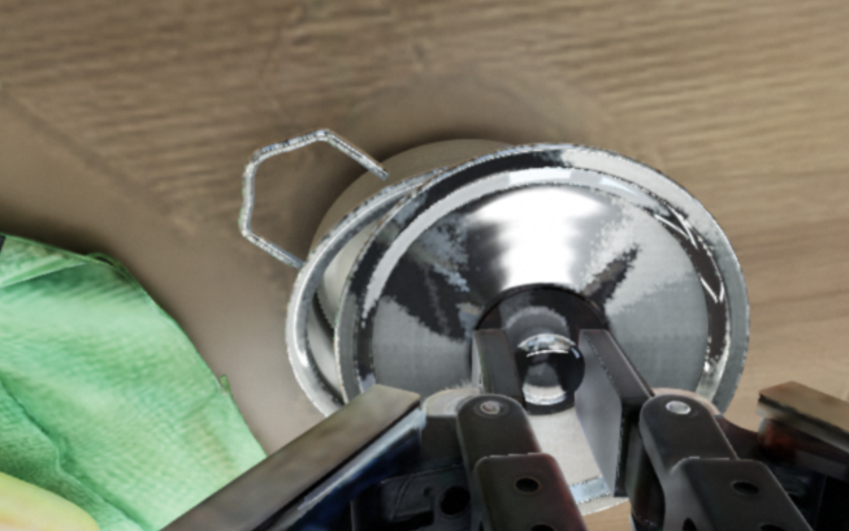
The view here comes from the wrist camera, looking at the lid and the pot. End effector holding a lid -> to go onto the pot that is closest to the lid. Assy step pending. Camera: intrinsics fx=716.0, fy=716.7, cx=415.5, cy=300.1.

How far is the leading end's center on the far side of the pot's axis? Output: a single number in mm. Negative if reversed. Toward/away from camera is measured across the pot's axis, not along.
-6.5

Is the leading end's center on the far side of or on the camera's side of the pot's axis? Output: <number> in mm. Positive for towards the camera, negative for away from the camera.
6.5

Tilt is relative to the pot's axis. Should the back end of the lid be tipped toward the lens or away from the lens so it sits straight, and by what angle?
Away from the lens, 17°

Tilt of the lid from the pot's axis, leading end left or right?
Right

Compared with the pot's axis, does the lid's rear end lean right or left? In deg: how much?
2° left

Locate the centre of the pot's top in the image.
(471, 332)

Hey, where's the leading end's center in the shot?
(538, 348)

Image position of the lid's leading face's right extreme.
(743, 283)

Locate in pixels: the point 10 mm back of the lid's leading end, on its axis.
(545, 367)

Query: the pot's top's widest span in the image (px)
373

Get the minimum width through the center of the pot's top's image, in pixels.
284

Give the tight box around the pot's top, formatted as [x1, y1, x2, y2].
[288, 165, 650, 455]

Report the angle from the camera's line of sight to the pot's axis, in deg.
41

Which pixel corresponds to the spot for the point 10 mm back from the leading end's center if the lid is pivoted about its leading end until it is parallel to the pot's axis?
(550, 376)

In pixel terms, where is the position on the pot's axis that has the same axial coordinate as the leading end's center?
(487, 386)

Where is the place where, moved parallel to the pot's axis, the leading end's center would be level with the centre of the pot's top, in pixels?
(517, 296)
